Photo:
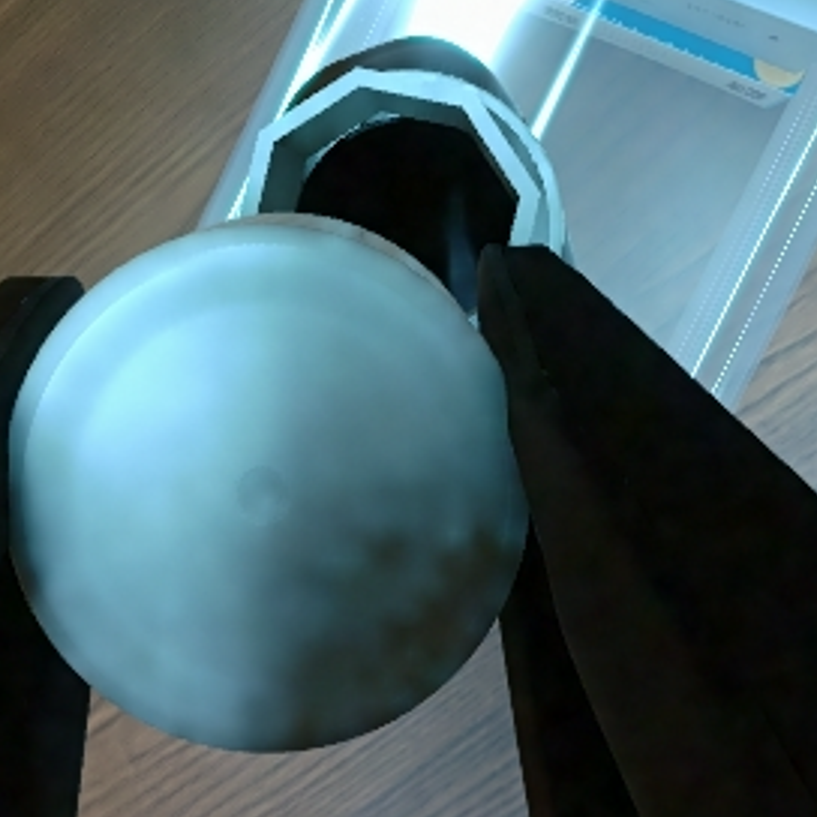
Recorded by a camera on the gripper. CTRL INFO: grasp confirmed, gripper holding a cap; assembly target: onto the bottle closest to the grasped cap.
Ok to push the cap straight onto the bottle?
No. Swing the cap's rear end 10° to the left and 4° toward the top of the picture, pivoting on its leading end. Shift the cap 6.2 mm to the right and 14.6 mm toward the top of the picture. Then push it straight on.
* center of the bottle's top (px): [381, 219]
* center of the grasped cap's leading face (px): [284, 420]
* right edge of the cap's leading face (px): [493, 418]
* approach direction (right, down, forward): [0.19, 0.05, 0.98]
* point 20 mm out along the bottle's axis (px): [333, 204]
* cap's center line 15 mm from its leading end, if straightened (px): [217, 472]
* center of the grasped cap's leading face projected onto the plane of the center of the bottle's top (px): [304, 405]
